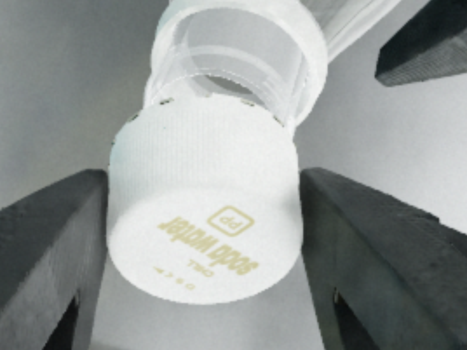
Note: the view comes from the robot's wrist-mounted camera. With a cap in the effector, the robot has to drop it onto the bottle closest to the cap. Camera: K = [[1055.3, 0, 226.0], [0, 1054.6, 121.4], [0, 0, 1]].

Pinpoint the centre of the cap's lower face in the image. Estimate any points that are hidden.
(203, 160)
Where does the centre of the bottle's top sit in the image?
(213, 129)
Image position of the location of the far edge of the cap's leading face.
(180, 220)
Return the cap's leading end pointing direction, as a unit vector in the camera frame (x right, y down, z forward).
[-0.03, -0.70, 0.71]
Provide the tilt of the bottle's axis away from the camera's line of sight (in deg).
40°
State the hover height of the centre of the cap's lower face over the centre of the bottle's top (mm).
6.3 mm
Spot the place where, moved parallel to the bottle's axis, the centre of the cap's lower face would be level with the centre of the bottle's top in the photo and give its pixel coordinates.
(212, 136)
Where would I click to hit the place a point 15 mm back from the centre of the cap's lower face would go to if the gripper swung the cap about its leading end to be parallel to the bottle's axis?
(180, 223)
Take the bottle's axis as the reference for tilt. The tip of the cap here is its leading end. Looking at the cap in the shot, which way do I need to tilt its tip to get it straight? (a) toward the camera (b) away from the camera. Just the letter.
b
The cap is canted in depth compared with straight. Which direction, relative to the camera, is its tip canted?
Toward the camera
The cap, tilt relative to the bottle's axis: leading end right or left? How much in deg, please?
Left, 15°
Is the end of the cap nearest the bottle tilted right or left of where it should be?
left
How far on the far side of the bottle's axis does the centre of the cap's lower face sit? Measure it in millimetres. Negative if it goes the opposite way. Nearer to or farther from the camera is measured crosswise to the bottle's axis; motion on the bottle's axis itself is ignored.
1.6
